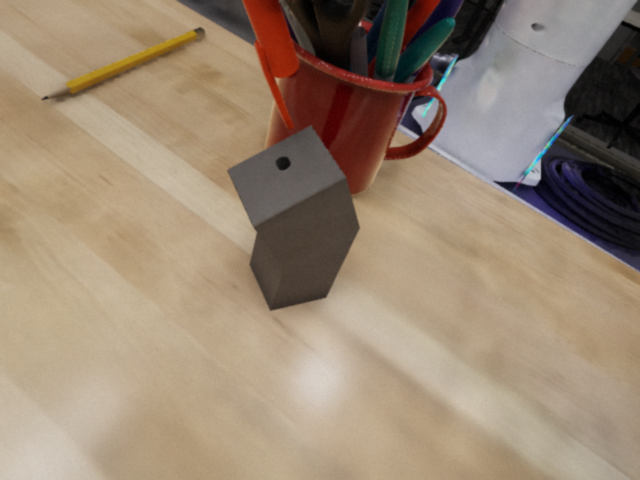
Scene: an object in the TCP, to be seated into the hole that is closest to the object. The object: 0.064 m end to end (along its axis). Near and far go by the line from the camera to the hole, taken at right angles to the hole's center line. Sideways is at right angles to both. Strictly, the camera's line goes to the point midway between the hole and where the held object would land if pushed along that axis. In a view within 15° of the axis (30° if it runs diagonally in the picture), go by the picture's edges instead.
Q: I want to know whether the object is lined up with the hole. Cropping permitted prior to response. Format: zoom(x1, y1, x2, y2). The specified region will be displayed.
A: zoom(200, 40, 360, 200)
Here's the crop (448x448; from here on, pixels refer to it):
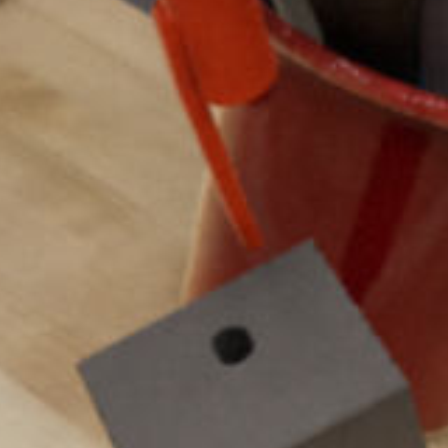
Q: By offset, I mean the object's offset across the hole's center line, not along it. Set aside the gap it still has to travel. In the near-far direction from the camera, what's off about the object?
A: It's too far from the camera.
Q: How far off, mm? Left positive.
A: -7.5 mm
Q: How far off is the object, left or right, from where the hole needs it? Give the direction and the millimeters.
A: 7.5 mm right
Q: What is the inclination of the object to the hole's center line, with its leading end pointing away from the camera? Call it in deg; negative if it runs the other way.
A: -1
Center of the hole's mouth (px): [233, 344]
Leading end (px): [254, 246]
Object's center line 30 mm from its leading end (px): [172, 42]
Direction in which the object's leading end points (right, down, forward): [0.22, 0.47, 0.86]
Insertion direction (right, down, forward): [0.22, 0.45, 0.86]
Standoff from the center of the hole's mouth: 6.6 mm
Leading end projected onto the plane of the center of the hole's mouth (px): [268, 281]
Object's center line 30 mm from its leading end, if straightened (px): [174, 45]
